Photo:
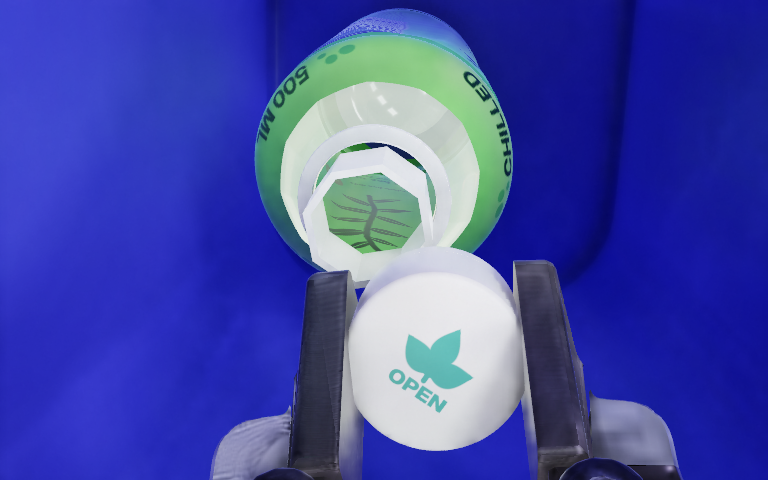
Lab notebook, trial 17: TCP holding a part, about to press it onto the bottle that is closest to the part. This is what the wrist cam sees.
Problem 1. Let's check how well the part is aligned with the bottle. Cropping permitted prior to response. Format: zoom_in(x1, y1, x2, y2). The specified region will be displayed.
zoom_in(260, 20, 720, 480)
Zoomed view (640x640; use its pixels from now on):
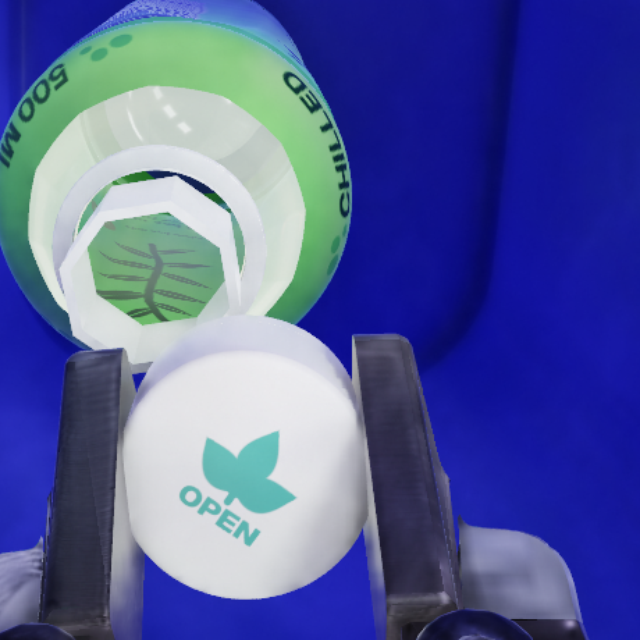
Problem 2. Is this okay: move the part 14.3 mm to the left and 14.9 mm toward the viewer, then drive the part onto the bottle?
Not yet. Swing the part's rear end 2° to the right and 7° away from the viewer, pivoting on its leading end. Then make that move, and push it straight on.
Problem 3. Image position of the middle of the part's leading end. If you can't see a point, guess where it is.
(246, 426)
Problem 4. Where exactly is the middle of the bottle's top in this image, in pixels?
(149, 289)
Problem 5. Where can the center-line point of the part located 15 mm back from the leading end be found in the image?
(244, 462)
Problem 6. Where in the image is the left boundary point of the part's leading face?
(133, 415)
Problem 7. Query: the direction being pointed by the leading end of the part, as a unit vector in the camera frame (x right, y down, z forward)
[0.08, -0.18, 0.98]
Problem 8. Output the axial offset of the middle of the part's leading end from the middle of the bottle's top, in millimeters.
8.7 mm
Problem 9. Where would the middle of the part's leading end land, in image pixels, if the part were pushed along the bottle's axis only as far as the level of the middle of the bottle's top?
(245, 401)
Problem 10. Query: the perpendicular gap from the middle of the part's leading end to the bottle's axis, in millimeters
20.7 mm
